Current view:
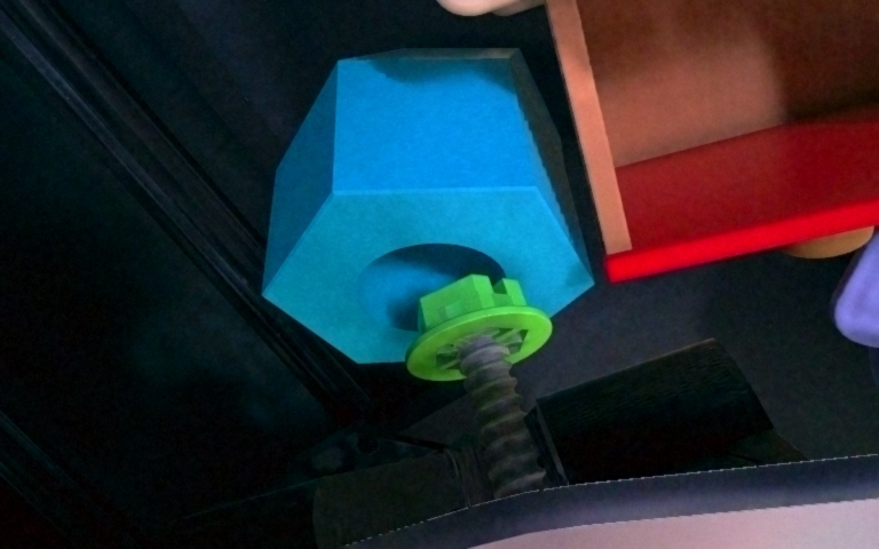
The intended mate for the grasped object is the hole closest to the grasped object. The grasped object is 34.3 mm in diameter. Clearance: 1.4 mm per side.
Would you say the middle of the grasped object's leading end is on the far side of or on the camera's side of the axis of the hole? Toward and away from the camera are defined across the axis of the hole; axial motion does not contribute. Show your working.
Leading end at (465,301), hole at (431,291)
Gap along the axis ≈ 4.7 mm
Pushed straight in, it lands at (464,285)
Its miss has a component of 3.1 px towards the camera
Scale that way ≈ 2.35 px/mm
Offset = 3.1 / 2.35 = 1.3 mm
=> Camera's side

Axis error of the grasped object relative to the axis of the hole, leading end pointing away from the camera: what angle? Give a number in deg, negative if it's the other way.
-7

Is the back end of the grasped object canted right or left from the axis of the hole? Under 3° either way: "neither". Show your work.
Leading end at (465,301)
30 mm back along its center line: (501,422)
If it were straight, that would be at (478,419)
The difference has a component of 23.4 px right
At about 4.7 px/mm, that's 23.4 / 4.7 = 5.0 mm
Its back end leans asin(5.0 / 30) = 10° that way, so its leading end points left
=> Right

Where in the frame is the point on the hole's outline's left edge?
(355,298)

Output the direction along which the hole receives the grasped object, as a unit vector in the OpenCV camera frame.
[-0.07, -0.80, 0.59]

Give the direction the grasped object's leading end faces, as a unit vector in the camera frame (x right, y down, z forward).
[-0.24, -0.84, 0.48]
